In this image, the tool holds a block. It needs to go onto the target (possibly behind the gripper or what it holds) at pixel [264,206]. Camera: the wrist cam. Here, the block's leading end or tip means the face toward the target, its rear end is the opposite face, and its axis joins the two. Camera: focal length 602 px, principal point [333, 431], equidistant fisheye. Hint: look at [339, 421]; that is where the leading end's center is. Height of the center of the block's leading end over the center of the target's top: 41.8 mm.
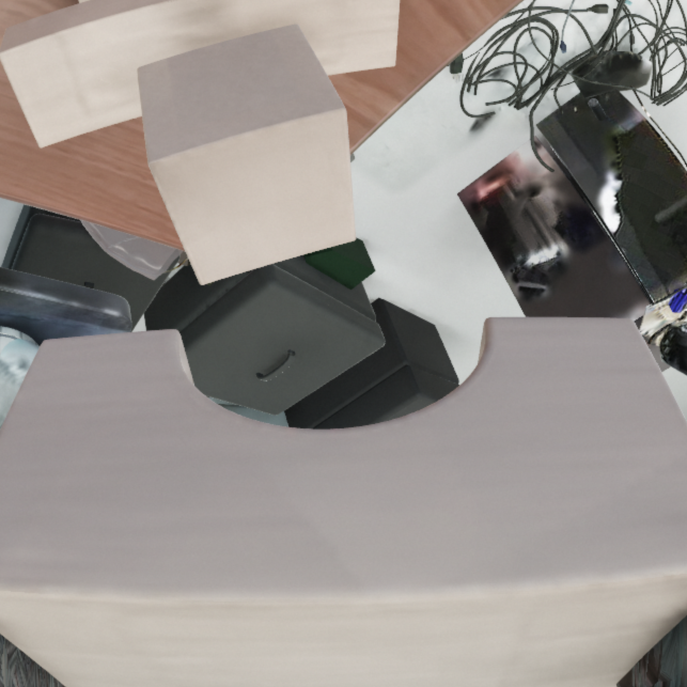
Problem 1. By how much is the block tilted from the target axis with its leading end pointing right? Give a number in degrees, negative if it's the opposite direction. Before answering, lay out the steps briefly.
Leading end at [339, 421]
20 mm back along its center line: [341, 583]
If it were straight, that would be at [395, 593]
The difference has a component of 46.3 px left
At about 10.43 px/mm, that's 46.3 / 10.43 = 4.4 mm
Its rear end leans asin(4.4 / 20) = 13° that way, so its leading end points right
Answer: +13

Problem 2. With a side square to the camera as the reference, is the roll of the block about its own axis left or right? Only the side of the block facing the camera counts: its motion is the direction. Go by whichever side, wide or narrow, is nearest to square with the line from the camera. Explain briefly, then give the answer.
Across its leading end, its midline runs from [84, 430] to [599, 413]
Square to the camera, that would run from [81, 424] to [597, 418]
So it's rolled about 2° left
Answer: left

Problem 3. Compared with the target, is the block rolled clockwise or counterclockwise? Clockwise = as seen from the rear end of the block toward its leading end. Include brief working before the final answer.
Across its leading end, its midline runs from [84, 430] to [599, 413]
Matched to the target, that would run from [91, 443] to [604, 398]
So it's rolled about 5° clockwise
Answer: clockwise

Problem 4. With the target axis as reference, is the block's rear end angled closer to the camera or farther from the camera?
closer

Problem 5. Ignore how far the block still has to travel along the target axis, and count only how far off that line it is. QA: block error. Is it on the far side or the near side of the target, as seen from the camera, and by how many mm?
Near side, 6.3 mm

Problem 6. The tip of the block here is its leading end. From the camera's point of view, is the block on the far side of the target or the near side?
The near side
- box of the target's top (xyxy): [144, 107, 359, 289]
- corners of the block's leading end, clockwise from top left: [40, 337], [634, 314], [569, 487], [121, 500]
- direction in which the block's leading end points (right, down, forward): [0.00, -0.75, 0.66]
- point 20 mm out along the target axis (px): [296, 302]
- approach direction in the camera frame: [-0.28, -0.88, 0.39]
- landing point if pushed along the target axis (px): [259, 176]
